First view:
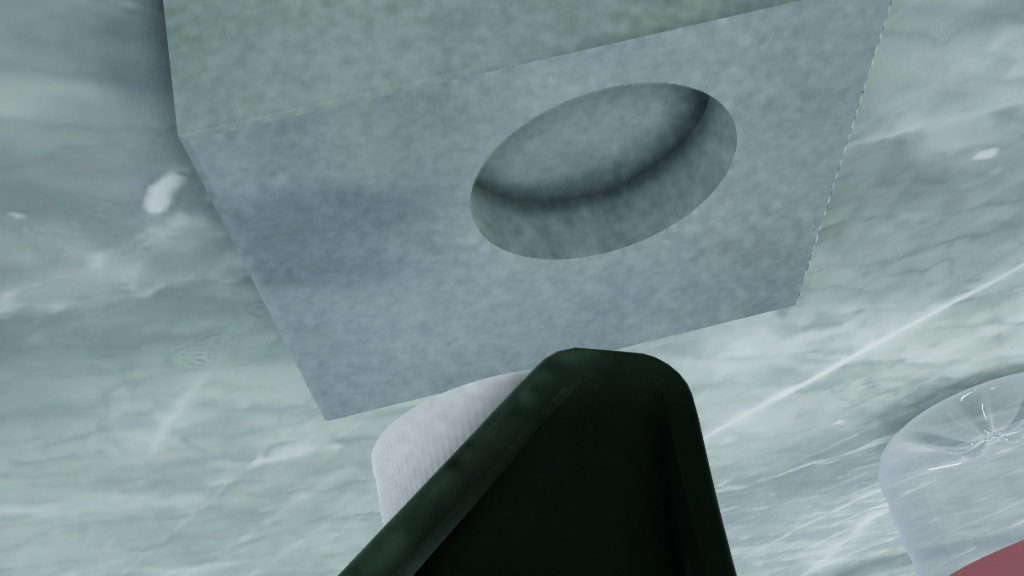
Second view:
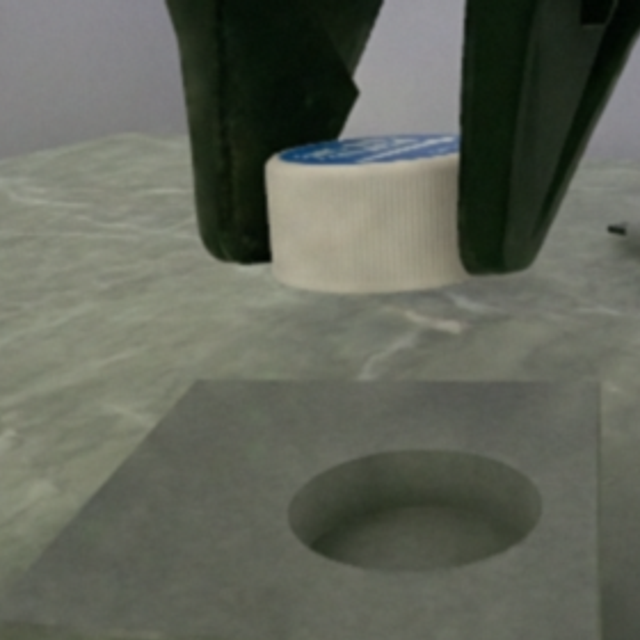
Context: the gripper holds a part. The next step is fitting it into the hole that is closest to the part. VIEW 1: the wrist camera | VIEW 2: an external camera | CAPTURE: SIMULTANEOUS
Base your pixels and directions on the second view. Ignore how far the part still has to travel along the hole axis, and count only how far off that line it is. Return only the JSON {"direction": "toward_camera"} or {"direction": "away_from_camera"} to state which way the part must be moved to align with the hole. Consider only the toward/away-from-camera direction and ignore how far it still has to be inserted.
{"direction": "toward_camera"}

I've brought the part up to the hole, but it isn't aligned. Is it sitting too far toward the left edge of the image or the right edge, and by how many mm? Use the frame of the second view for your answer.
The left edge, 1 mm

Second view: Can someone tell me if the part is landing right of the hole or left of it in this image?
It's landing left of it.

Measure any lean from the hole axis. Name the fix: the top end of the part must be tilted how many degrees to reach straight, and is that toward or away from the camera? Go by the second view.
2 degrees toward the camera
